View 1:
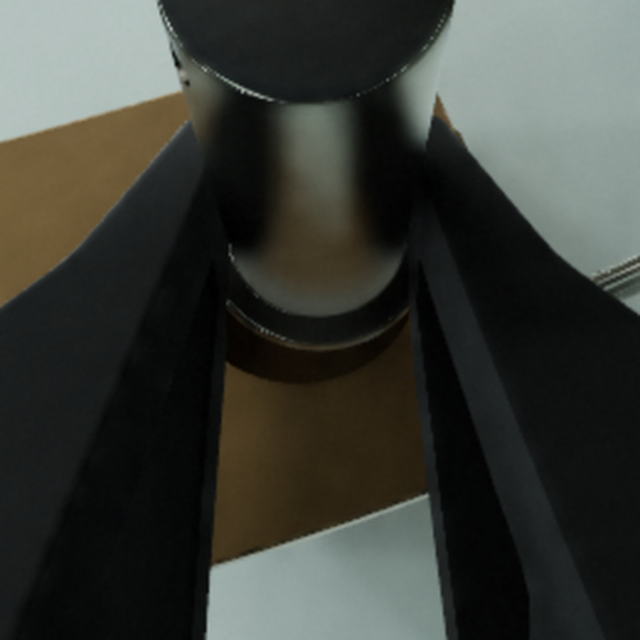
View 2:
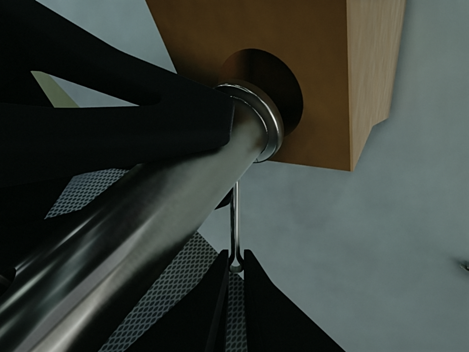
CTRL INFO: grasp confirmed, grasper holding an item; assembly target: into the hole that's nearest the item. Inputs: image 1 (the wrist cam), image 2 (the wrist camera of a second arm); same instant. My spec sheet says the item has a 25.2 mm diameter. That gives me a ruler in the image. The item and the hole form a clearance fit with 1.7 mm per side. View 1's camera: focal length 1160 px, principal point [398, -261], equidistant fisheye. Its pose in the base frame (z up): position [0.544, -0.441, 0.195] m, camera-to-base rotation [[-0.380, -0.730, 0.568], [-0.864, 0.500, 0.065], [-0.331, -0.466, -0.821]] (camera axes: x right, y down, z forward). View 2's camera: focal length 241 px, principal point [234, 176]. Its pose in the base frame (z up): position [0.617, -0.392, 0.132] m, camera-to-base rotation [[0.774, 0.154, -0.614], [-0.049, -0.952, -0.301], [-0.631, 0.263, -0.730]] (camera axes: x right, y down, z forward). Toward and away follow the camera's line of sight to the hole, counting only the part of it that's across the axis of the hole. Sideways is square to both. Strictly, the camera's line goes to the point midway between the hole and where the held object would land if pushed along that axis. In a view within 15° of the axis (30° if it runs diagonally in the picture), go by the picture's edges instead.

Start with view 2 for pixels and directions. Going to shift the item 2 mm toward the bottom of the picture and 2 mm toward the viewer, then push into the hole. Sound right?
No. That move goes the wrong way. Shift the item 2 mm toward the top of the picture and 2 mm toward the viewer. Then push it straight in.

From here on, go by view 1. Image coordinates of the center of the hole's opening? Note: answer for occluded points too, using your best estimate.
[297, 265]

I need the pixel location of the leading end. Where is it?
[317, 241]

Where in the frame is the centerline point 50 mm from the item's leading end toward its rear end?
[309, 57]

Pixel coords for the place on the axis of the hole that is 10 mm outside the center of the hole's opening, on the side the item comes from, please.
[295, 243]

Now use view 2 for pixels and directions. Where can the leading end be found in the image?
[244, 121]

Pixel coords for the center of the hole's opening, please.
[257, 99]

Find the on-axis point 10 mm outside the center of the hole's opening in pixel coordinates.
[239, 116]

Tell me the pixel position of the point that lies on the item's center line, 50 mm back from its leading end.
[95, 269]

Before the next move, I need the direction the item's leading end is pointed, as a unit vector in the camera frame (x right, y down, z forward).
[0.54, -0.64, 0.55]

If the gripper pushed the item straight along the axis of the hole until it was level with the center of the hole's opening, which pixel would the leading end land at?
[258, 107]

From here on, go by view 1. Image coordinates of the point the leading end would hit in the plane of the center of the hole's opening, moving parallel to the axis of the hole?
[318, 260]

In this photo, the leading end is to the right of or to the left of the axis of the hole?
right

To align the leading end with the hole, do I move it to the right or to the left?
left
